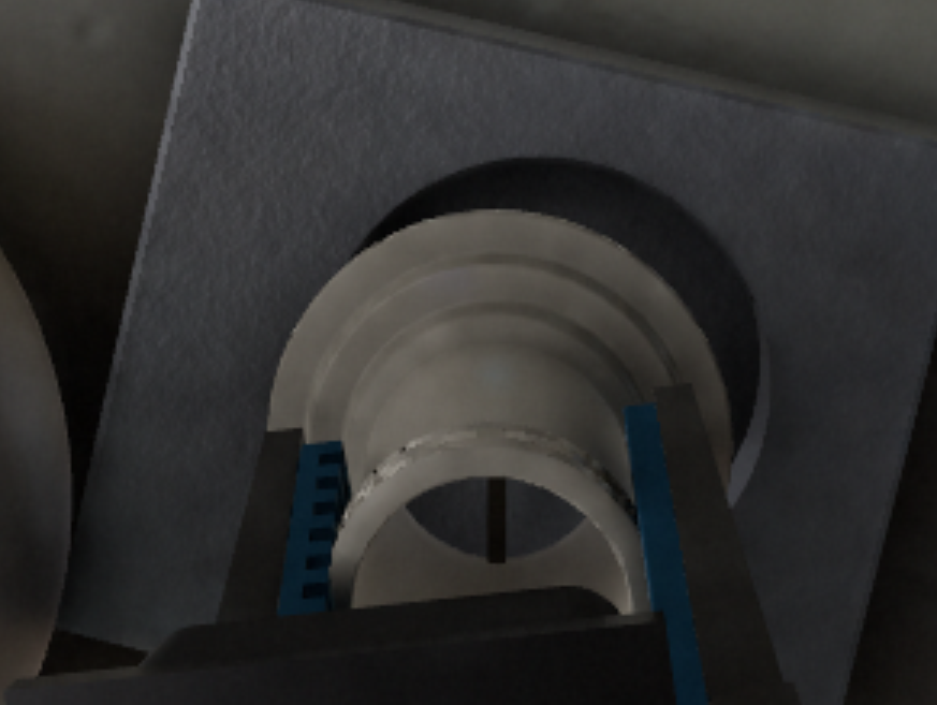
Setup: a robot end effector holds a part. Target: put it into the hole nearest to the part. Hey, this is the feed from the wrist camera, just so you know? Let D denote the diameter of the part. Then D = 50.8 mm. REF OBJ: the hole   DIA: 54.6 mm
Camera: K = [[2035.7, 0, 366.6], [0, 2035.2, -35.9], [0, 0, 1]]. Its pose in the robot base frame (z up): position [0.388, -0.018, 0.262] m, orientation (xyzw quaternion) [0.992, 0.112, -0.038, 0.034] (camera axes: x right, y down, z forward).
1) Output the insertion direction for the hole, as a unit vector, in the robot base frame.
[0.00, 0.00, -1.00]
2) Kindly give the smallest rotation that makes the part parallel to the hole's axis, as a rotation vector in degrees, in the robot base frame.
[1, 0, 0]
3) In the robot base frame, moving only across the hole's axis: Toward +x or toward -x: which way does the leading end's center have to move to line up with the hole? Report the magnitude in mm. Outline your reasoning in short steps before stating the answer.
Move to the right ≈ 4.8 mm, along [0.98, 0.22, 0.00]
Move toward the bottom of the picture ≈ -0.6 mm, along [0.22, -0.98, 0.00]
x: 4.8 × 0.98 + -0.6 × 0.22 = 4.6 mm
Answer: 4.6 mm +x
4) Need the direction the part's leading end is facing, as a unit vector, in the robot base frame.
[0.00, -0.02, -1.00]
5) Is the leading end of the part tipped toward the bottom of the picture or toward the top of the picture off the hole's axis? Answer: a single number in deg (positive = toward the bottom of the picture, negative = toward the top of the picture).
+1
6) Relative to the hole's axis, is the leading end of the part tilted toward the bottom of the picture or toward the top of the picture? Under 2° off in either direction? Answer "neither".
neither
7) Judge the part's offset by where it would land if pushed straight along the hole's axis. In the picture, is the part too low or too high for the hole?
It's too low in the picture.
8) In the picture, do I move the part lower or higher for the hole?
Move it higher in the picture.
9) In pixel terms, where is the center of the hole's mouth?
(540, 381)
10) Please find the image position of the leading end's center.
(498, 438)
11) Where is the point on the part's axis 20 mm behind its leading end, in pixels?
(495, 493)
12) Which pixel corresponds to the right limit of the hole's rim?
(770, 386)
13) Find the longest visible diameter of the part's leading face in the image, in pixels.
465
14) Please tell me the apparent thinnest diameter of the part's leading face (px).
451
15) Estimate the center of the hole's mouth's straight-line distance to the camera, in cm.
25.1 cm
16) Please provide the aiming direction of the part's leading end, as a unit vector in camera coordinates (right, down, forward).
[0.08, -0.04, 1.00]
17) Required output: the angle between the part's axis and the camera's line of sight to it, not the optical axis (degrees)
16
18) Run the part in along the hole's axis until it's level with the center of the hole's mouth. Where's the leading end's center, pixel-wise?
(501, 385)
